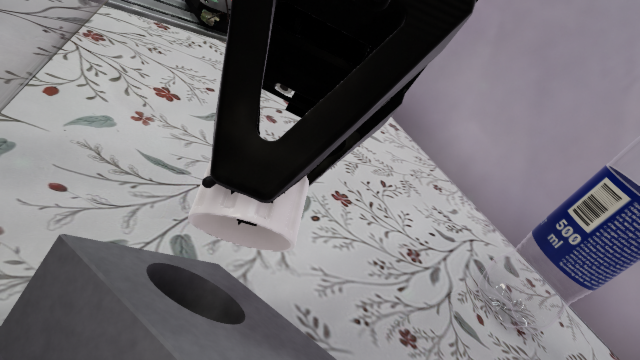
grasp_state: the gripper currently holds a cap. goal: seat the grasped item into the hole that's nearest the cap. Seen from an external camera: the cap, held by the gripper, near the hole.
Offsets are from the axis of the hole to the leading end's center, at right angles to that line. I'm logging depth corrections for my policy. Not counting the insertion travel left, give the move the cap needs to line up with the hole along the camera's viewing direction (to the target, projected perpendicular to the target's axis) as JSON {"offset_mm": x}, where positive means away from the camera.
{"offset_mm": 4}
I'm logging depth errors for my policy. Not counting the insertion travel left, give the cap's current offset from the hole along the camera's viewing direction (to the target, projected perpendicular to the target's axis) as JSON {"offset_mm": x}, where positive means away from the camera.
{"offset_mm": -4}
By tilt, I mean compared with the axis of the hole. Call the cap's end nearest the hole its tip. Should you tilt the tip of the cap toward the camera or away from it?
away
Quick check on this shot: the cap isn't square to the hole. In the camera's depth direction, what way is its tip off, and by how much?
Toward the camera, 23°
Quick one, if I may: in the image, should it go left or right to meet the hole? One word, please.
left
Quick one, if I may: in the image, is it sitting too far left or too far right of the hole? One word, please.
right
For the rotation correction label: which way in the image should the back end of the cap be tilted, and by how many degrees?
Right, 14°
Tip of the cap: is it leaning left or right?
Right.
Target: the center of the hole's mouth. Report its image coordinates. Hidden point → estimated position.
(197, 292)
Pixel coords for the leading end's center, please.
(241, 234)
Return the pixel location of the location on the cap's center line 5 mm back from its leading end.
(247, 216)
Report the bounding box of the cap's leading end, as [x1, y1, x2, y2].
[187, 212, 294, 251]
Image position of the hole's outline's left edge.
(149, 264)
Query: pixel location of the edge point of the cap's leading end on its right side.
(293, 249)
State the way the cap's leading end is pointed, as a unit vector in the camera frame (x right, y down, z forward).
[-0.21, 0.89, -0.40]
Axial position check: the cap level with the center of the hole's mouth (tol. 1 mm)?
no
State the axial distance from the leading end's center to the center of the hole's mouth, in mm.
19
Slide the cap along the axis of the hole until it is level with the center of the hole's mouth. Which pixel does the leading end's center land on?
(201, 299)
